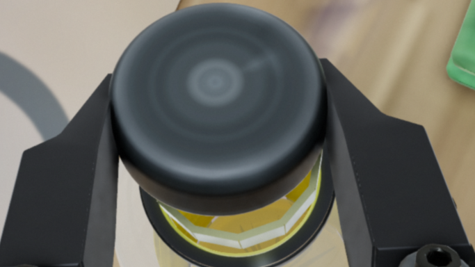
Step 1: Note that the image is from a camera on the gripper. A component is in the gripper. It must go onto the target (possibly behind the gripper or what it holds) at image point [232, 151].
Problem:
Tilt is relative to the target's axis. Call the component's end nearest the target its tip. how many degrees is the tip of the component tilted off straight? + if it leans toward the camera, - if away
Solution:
+11°
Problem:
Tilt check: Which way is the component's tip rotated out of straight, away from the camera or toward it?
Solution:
The tip is rotated 11° toward the camera.
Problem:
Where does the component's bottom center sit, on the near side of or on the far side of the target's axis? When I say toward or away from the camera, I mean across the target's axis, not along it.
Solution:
Far side
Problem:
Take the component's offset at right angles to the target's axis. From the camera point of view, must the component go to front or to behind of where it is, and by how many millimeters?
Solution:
To front, 5 mm
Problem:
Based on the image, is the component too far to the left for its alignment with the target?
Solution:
Yes
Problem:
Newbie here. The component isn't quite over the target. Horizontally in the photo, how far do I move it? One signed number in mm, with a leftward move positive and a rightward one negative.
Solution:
-1 mm
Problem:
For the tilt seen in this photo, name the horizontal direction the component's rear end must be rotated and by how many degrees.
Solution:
Left, 6°
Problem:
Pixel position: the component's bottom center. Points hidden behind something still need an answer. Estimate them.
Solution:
x=218, y=118
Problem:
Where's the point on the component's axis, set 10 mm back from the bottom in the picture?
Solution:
x=216, y=91
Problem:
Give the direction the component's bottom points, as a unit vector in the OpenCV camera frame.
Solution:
[0.11, 0.52, 0.85]
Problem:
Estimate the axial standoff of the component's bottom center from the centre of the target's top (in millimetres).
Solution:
5
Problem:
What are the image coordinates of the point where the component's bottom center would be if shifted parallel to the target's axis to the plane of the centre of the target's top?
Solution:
x=221, y=126
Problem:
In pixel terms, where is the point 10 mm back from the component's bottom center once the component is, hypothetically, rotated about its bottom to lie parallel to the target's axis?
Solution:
x=213, y=102
